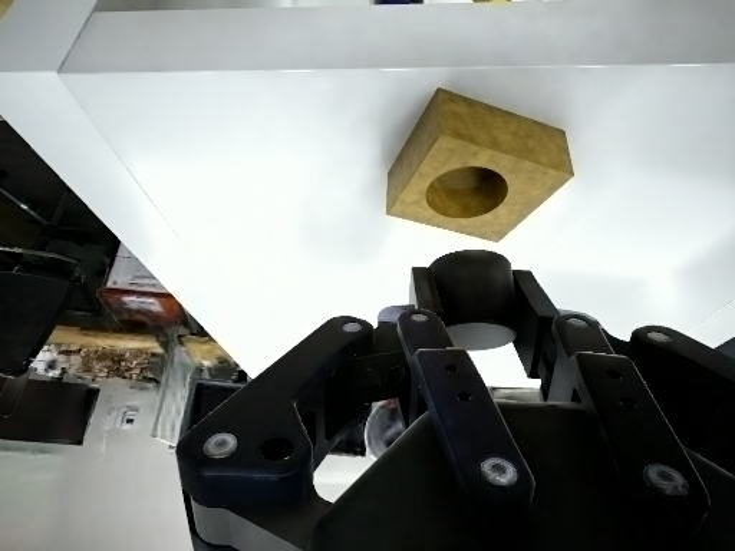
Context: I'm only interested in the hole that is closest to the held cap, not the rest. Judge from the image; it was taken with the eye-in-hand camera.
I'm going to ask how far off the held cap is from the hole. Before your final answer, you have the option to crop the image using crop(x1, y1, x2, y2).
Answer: crop(360, 120, 640, 400)
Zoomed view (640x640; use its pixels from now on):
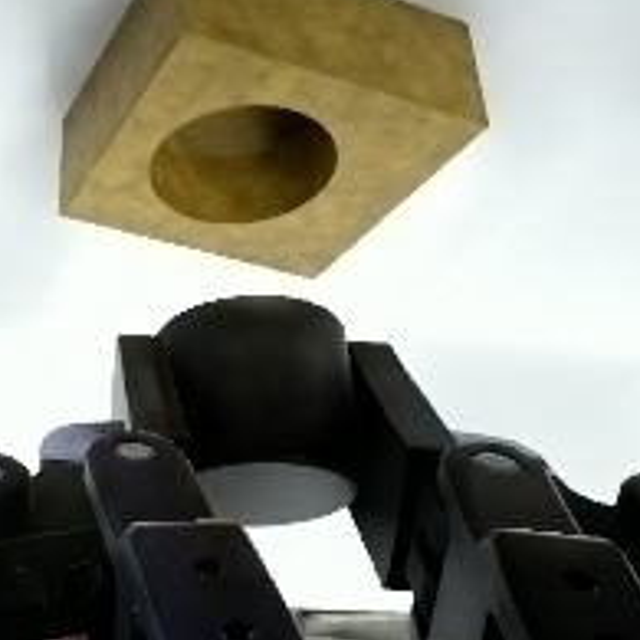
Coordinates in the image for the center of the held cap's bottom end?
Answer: (247, 341)
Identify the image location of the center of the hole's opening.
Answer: (241, 169)
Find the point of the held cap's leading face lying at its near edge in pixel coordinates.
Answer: (244, 292)
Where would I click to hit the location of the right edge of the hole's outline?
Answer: (339, 159)
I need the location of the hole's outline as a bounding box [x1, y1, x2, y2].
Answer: [149, 105, 337, 224]
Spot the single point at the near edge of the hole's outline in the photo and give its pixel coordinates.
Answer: (237, 105)
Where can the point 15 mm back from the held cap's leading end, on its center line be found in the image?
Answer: (252, 427)
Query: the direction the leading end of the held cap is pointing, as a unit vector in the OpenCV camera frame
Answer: [0.05, -0.89, 0.46]
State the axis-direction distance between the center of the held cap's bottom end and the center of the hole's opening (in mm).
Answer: 30.9
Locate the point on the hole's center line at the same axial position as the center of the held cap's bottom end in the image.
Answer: (251, 326)
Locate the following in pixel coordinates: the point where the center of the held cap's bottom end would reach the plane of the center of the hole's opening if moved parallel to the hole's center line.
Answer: (237, 186)
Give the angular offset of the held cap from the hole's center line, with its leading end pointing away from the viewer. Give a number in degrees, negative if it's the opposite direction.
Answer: -1.3
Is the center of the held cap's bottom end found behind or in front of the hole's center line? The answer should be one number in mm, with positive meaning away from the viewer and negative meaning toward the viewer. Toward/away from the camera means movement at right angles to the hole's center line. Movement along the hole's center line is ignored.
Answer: 4.8
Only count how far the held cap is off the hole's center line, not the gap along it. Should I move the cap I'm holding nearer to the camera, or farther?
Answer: I should move it nearer.
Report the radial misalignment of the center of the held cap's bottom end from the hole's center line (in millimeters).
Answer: 4.8
